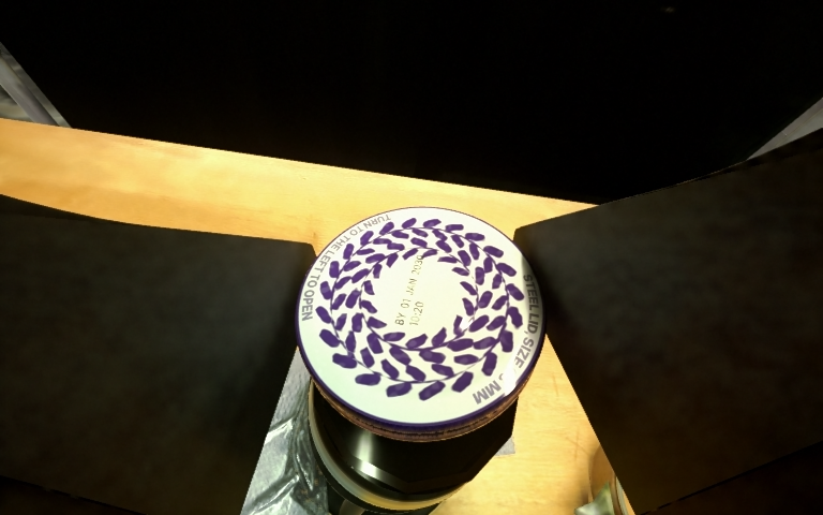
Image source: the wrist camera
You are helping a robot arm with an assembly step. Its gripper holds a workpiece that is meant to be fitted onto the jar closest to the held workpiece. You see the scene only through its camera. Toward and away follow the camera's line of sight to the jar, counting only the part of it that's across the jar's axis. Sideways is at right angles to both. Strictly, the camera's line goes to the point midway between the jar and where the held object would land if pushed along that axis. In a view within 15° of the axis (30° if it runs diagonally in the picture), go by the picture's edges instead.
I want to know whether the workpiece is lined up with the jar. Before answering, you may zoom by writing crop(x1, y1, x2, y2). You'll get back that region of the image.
crop(150, 75, 590, 515)
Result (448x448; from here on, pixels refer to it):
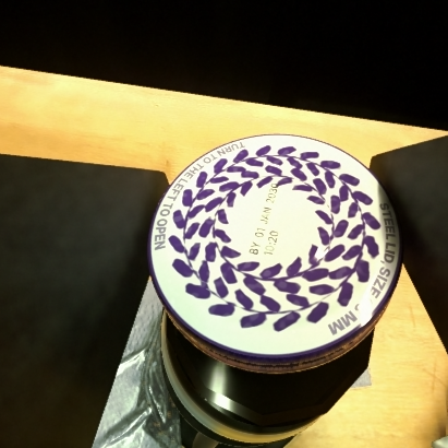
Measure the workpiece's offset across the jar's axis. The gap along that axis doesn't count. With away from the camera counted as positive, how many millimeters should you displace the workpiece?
-10.9 mm
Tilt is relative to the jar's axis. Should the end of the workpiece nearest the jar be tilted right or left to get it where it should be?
left
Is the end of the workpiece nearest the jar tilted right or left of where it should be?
right
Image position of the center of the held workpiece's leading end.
(273,236)
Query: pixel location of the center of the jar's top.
(274,292)
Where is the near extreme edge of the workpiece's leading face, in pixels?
(214,358)
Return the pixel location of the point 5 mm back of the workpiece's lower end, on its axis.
(273,227)
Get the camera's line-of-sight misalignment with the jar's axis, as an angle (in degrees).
18
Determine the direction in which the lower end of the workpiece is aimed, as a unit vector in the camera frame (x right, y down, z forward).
[0.06, 0.61, 0.79]
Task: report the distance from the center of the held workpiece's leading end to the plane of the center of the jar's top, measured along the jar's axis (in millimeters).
9.4
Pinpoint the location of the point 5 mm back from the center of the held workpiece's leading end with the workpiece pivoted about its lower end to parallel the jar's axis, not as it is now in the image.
(276,228)
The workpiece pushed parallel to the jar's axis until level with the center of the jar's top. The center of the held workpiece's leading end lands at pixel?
(268,249)
